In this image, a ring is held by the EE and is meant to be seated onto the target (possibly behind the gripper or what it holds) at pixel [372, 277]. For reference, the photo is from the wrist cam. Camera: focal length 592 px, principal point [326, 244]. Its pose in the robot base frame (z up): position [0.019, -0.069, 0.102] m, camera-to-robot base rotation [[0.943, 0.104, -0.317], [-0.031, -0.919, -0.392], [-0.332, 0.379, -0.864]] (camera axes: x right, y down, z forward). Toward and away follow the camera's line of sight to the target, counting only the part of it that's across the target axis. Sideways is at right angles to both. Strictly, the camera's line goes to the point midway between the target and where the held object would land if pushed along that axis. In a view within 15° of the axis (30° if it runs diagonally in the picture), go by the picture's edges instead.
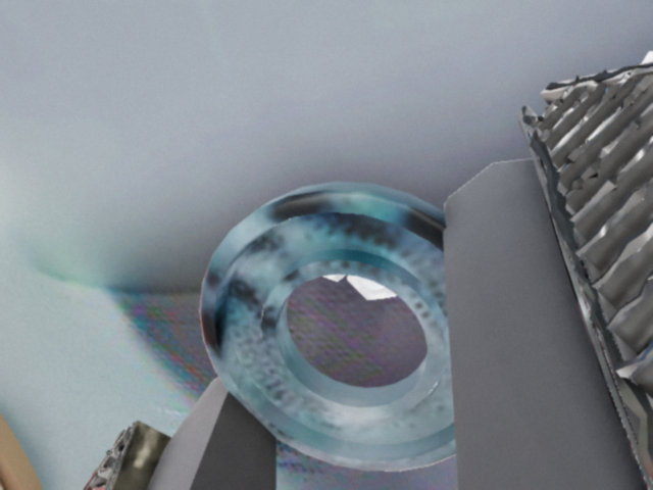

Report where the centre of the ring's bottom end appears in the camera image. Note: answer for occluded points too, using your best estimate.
[356, 326]

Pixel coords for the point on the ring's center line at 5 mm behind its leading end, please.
[348, 344]

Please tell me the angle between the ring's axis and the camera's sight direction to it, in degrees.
35 deg

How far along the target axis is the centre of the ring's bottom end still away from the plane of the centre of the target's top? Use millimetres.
12 mm

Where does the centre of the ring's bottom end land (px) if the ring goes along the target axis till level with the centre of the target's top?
[376, 291]

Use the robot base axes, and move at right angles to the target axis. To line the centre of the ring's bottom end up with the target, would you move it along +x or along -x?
-x

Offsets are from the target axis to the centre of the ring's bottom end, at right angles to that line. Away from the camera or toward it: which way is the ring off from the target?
away

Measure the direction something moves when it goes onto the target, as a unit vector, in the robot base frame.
[0.00, 0.00, -1.00]

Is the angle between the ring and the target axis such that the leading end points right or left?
Left

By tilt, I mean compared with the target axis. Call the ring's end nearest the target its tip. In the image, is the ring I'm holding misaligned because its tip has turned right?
No

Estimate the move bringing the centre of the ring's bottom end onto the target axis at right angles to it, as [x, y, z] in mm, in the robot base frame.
[-0.7, 2.6, 0.0]
